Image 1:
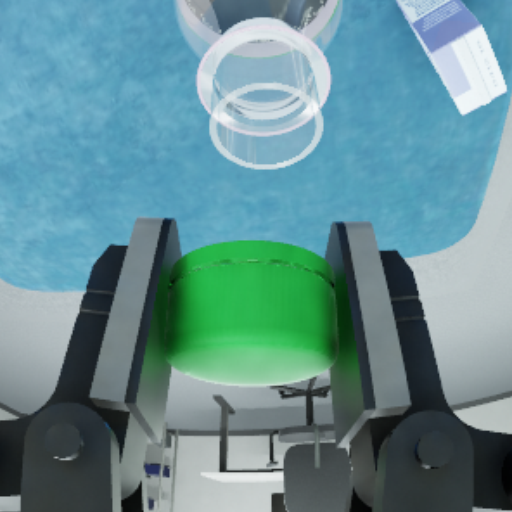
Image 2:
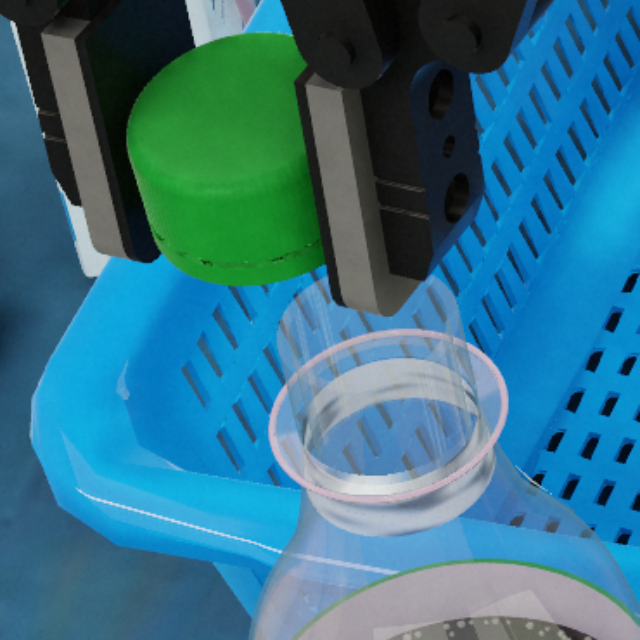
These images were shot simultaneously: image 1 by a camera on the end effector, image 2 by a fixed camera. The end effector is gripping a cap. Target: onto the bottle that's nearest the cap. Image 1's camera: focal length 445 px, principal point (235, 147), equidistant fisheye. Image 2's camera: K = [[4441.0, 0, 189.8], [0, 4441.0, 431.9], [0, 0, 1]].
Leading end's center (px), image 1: (252, 282)
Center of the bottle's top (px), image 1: (266, 129)
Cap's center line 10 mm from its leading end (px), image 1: (251, 331)
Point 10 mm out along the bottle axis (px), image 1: (268, 162)
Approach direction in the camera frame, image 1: [0.02, -0.68, 0.73]
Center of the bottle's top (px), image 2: (367, 326)
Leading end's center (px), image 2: (267, 200)
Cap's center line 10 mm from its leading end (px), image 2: (249, 145)
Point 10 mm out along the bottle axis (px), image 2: (354, 272)
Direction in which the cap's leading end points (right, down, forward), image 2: [0.23, 0.66, 0.71]
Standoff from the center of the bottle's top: 31.3 mm
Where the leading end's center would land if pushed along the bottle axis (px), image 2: (310, 373)
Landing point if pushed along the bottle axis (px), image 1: (251, 163)
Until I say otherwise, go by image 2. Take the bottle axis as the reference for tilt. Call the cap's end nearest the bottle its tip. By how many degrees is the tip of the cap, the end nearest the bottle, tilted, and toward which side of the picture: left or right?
2.6° to the right
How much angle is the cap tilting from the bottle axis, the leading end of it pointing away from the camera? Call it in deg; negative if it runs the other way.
+2.1
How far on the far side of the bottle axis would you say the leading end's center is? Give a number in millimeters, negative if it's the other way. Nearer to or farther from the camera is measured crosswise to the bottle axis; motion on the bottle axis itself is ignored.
-6.3
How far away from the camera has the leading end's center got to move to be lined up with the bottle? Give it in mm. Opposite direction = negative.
+6.3
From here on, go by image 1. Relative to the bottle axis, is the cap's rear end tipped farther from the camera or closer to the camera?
Farther
